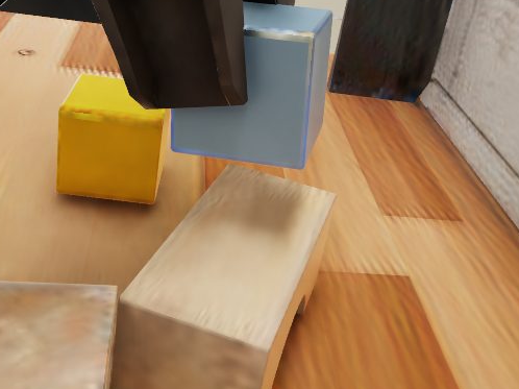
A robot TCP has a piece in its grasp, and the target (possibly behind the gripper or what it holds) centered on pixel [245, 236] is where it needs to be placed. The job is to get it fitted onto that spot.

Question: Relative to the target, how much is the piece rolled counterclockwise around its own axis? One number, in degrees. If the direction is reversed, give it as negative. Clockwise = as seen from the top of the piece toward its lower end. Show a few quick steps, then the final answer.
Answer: Across its lower end, its midline runs from (191, 131) to (314, 147)
Matched to the target, that would run from (192, 129) to (313, 149)
So it's rolled about 4° counterclockwise
Final answer: 4

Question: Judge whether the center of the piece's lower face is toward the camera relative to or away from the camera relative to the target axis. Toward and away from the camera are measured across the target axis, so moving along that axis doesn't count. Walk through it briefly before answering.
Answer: Lower end at (251, 139), target at (245, 236)
Gap along the axis ≈ 16.3 mm
Pushed straight on, it lands at (241, 198)
Its miss has a component of 36.3 px away from the camera
Scale that way ≈ 2.37 px/mm
Offset = 36.3 / 2.37 = 15.3 mm
Final answer: Away

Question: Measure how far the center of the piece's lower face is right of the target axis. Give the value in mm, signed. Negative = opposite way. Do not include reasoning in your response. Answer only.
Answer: -2.5

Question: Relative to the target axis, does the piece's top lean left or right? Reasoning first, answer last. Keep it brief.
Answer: Lower end at (251, 139)
20 mm back along its center line: (256, 55)
If it were straight, that would be at (265, 59)
The difference has a component of 9.8 px left
At about 4.53 px/mm, that's 9.8 / 4.53 = 2.2 mm
Its top leans asin(2.2 / 20) = 6° that way, so its lower end points right
Final answer: Left

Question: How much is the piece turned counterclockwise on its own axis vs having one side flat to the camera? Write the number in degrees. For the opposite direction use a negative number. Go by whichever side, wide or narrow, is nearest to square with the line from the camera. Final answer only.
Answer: -13

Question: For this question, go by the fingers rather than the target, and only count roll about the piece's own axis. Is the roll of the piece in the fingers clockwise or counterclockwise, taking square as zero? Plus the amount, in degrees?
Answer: Counterclockwise, 1 deg

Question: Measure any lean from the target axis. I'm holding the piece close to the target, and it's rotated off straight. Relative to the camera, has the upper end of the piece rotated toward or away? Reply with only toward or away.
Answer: away

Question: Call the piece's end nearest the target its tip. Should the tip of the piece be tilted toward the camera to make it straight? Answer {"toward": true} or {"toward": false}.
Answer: {"toward": false}
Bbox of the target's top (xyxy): [116, 160, 338, 350]
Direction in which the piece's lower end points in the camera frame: [-0.07, 0.94, 0.34]
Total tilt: 8 deg
